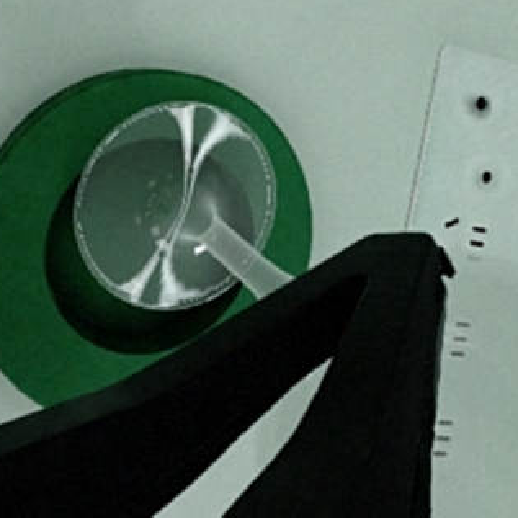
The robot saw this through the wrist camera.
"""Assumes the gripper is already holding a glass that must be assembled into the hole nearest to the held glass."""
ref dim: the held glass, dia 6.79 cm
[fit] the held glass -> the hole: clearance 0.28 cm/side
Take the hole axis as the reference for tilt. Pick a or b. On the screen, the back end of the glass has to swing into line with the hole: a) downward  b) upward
b
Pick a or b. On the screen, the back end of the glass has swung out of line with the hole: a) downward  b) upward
a
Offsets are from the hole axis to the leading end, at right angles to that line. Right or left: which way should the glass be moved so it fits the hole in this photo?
left
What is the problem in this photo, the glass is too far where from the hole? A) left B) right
B
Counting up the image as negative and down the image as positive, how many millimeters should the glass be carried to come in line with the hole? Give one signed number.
+16.8 mm
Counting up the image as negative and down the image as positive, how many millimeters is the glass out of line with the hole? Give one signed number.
-16.8 mm
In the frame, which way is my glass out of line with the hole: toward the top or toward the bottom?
top
